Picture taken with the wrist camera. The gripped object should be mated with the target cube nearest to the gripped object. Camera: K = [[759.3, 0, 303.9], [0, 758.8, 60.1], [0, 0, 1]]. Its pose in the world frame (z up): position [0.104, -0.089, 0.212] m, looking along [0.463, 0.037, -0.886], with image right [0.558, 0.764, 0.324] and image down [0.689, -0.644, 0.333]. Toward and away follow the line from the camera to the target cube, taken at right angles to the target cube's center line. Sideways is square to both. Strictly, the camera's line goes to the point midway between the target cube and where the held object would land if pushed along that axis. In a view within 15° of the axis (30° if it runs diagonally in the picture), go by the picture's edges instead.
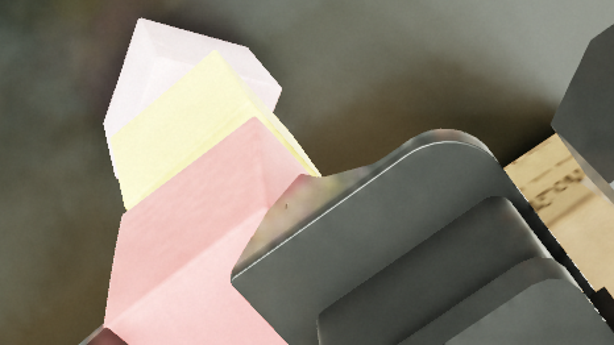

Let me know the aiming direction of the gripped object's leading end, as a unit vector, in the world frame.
[0.11, 0.17, -0.98]

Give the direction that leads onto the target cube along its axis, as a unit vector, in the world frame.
[0.00, 0.00, -1.00]

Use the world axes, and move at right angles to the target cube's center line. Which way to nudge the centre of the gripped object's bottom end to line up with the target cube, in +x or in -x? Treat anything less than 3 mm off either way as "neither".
neither

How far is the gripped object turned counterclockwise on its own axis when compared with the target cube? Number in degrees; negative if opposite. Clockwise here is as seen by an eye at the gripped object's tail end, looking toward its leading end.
+1

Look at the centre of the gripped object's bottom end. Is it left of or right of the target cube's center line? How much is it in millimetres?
0 mm

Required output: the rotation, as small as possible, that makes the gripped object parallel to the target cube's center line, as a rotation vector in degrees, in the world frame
[-10, 6, 0]

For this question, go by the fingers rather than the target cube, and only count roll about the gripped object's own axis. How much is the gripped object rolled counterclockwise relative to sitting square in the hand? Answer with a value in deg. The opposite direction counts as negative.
+1

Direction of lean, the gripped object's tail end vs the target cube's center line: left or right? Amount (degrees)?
Left, 11°

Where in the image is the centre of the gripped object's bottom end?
(243, 220)

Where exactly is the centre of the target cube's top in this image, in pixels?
(236, 203)

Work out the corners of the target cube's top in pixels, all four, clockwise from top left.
(122, 208), (251, 99), (339, 199), (223, 298)

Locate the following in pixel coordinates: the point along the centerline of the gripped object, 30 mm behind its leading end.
(252, 315)

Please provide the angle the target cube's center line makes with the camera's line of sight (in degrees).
33°

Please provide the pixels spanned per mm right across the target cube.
4.6

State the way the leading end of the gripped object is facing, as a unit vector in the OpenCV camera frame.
[-0.12, -0.36, 0.92]

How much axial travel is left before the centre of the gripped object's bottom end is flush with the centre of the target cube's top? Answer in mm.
7 mm

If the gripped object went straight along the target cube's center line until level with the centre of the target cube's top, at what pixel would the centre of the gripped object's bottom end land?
(235, 202)

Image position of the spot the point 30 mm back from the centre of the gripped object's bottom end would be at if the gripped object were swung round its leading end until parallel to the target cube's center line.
(286, 308)
